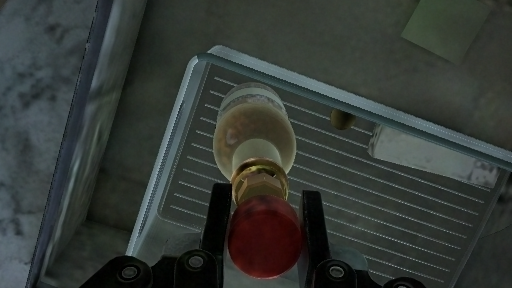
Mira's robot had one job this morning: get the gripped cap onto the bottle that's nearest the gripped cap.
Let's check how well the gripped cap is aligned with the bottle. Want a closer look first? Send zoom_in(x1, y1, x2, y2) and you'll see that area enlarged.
zoom_in(180, 110, 350, 280)
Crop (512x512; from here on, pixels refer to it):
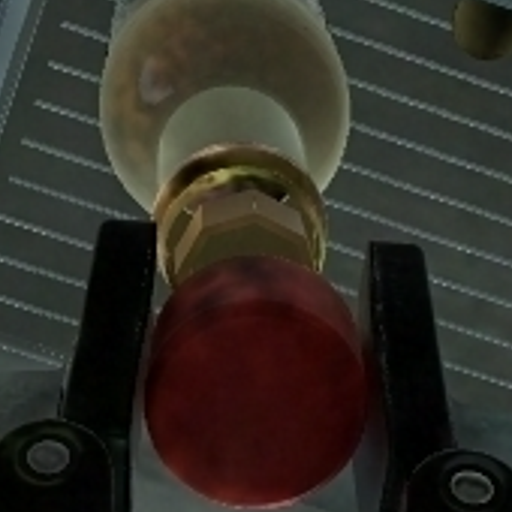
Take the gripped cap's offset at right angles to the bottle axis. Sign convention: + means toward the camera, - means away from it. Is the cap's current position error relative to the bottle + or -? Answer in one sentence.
The error is +.
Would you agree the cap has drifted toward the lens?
Yes
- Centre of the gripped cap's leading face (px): (255, 353)
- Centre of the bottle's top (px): (247, 281)
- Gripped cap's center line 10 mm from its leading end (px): (257, 393)
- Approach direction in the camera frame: [-0.03, -0.26, 0.97]
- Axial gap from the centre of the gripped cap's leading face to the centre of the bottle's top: 31.0 mm
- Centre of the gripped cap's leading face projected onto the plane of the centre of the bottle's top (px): (244, 257)
